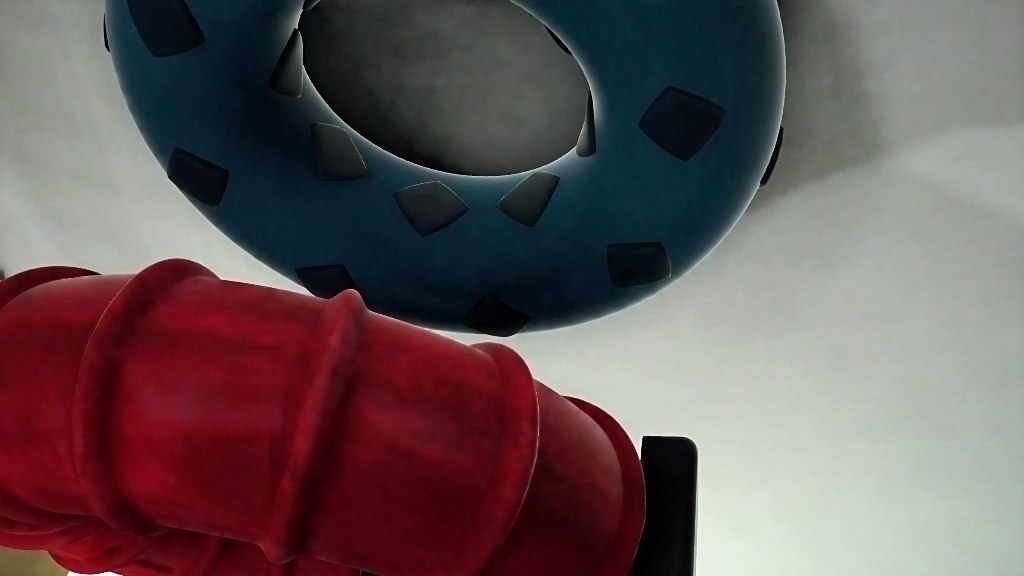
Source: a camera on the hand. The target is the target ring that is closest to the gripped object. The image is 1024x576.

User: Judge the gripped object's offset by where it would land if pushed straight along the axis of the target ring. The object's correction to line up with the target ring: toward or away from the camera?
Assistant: Toward

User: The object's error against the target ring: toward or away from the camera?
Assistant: Away

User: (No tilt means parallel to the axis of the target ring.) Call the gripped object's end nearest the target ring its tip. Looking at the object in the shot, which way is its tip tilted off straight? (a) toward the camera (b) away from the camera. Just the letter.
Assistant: a

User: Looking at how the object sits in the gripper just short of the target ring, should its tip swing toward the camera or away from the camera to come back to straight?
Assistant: Its tip should swing 14° away from the camera.
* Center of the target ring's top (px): x=416, y=157
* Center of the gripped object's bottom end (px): x=327, y=391
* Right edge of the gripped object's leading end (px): x=602, y=463
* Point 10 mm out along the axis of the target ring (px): x=398, y=208
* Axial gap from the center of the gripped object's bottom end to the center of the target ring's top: 24.0 mm
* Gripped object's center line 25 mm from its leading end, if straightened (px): x=270, y=555
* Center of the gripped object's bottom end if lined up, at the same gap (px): x=370, y=289
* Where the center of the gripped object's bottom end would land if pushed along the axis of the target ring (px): x=371, y=264
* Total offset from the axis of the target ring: 25.5 mm
